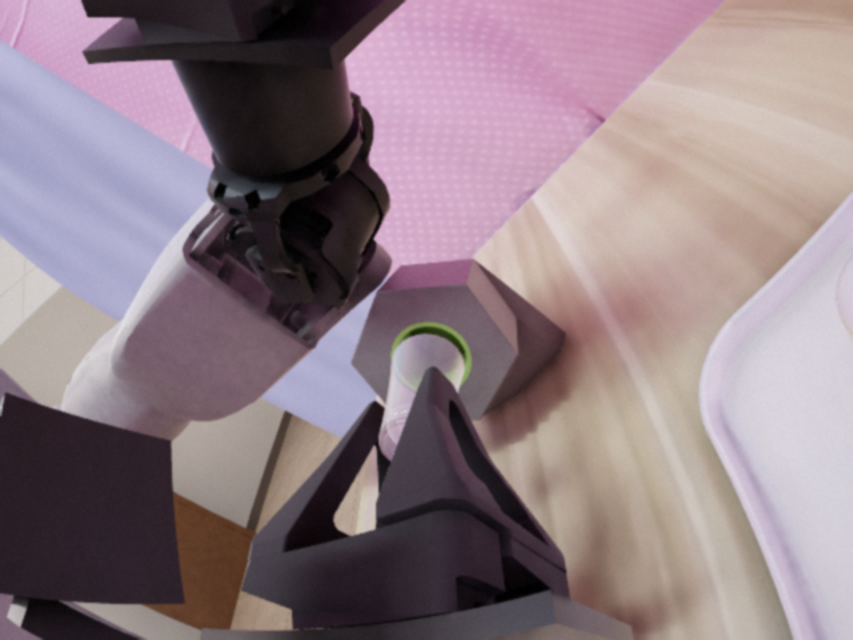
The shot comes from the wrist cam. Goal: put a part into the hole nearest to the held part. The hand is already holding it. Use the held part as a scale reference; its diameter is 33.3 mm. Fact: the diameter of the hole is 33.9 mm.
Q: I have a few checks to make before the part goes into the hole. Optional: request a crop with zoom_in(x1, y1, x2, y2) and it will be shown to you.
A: zoom_in(340, 290, 480, 430)
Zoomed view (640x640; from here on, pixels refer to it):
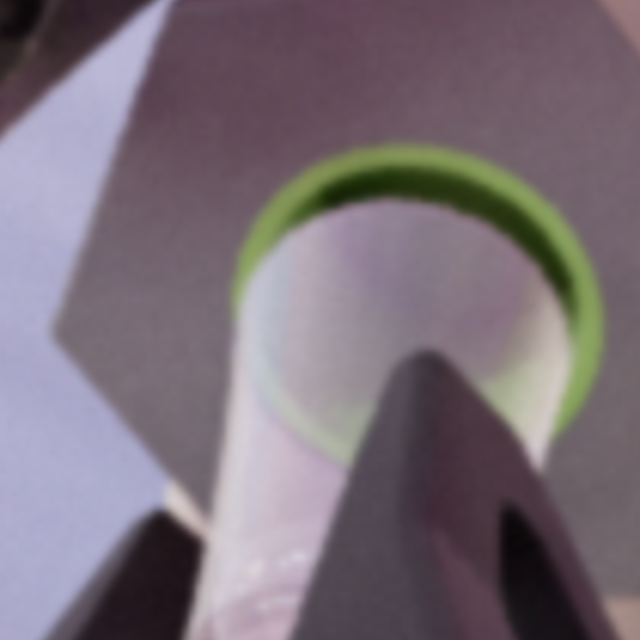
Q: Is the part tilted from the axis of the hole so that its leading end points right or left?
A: left
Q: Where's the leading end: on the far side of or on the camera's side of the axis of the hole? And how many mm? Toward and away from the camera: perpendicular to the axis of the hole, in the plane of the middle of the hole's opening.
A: camera's side, 0.5 mm
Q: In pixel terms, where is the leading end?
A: [402, 349]
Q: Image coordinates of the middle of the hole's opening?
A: [415, 320]
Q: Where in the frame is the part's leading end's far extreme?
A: [354, 478]
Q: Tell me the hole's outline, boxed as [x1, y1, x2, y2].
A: [254, 166, 579, 464]
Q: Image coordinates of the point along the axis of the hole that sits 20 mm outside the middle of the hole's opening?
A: [380, 416]
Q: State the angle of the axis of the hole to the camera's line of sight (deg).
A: 28°
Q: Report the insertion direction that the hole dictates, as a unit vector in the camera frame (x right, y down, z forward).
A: [0.17, -0.36, 0.92]
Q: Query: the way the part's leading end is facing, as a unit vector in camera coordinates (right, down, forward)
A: [0.11, -0.43, 0.90]
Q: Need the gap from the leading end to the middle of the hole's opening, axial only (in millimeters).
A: 7.5 mm
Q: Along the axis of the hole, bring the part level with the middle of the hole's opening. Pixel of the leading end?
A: [414, 315]
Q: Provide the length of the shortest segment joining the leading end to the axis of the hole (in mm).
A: 0.5 mm
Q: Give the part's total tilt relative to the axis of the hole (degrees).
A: 5°
